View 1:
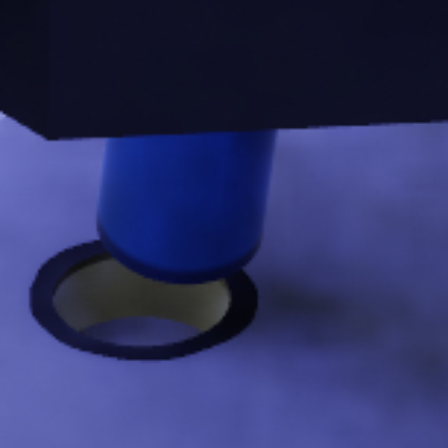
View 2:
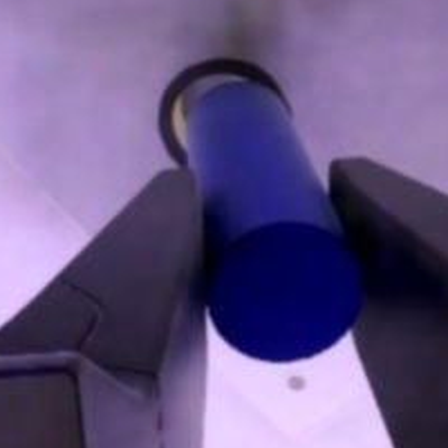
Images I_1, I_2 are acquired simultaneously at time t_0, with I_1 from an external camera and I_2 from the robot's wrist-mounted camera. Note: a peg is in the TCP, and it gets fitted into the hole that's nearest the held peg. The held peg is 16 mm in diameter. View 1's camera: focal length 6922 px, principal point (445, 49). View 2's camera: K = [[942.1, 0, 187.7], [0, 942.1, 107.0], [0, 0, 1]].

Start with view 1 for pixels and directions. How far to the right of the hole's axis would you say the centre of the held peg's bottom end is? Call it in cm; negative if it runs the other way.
0.4
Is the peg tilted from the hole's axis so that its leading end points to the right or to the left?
left
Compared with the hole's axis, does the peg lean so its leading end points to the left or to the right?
left
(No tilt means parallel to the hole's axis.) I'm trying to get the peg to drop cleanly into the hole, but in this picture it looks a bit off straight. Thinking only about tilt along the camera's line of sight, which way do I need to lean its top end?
Away from the camera
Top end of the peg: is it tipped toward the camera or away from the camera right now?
toward
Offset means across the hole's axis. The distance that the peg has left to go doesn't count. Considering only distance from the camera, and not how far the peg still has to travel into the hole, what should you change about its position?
Move it farther from the camera
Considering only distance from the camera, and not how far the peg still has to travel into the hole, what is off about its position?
It is too close to the camera
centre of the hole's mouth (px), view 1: (141, 296)
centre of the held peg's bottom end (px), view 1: (178, 228)
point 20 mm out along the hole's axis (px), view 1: (143, 120)
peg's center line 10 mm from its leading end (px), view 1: (188, 153)
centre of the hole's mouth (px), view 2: (224, 123)
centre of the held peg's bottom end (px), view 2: (238, 130)
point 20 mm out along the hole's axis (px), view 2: (205, 178)
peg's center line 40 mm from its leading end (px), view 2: (273, 251)
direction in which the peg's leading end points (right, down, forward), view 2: [-0.05, -0.31, 0.95]
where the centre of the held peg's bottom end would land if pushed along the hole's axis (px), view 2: (245, 106)
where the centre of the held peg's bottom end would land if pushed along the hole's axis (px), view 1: (177, 315)
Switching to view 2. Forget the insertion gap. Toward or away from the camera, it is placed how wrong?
Too much toward the camera
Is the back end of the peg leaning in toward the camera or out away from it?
toward
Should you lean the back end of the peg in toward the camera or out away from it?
away
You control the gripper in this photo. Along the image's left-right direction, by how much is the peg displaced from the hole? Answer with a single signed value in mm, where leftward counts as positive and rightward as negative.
-2 mm
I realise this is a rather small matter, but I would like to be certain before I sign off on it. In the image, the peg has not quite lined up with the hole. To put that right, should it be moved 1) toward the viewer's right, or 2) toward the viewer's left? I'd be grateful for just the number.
2
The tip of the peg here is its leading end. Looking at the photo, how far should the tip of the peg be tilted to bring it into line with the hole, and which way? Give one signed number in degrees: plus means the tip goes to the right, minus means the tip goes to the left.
11°
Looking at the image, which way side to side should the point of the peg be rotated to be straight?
Right
